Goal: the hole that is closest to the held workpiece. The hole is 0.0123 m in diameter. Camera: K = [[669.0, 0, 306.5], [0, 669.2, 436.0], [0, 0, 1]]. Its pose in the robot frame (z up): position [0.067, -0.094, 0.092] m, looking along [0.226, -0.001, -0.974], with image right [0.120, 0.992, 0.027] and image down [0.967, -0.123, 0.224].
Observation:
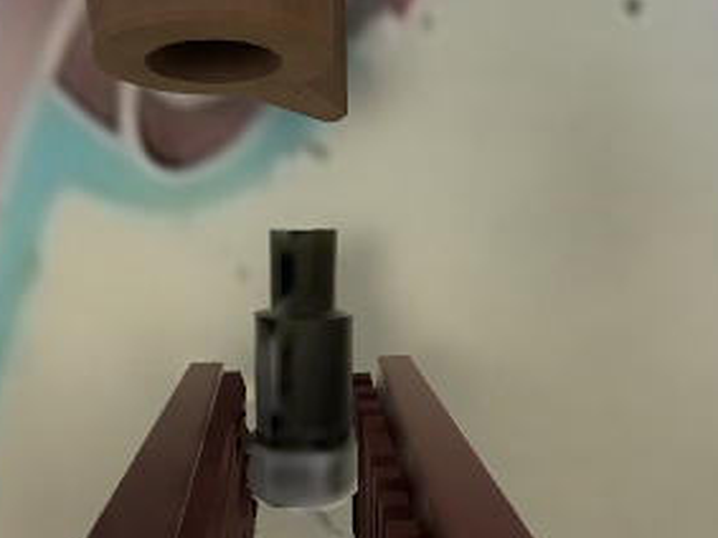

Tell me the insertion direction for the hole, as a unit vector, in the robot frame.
[-1.00, 0.09, 0.00]
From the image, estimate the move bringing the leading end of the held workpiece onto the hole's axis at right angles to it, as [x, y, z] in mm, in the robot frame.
[-0.7, -7.6, 1.6]
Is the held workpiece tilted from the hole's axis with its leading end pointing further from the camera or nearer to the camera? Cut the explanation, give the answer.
nearer
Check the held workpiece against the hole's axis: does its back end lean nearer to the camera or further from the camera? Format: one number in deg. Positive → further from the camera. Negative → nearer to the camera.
6
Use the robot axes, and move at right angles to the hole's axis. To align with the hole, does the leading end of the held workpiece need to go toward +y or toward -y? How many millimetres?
-y, 8 mm
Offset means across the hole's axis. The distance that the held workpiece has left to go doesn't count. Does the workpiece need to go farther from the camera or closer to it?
Closer to the camera, by 1 mm.
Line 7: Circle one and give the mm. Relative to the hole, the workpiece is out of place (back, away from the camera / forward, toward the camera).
Back, away from the camera, 1 mm
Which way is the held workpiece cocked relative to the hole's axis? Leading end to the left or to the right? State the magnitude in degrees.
right, 1 degree
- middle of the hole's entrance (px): [214, 63]
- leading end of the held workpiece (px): [303, 228]
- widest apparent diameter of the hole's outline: 139 px
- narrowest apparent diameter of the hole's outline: 45 px
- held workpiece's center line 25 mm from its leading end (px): [304, 467]
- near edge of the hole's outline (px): [208, 39]
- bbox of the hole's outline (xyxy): [143, 39, 283, 83]
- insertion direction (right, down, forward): [-0.03, -0.97, -0.22]
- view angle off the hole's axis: 74 degrees
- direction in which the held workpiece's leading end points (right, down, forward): [0.00, -0.95, -0.32]
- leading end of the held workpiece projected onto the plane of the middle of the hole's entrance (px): [298, 67]
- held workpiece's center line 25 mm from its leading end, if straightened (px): [310, 474]
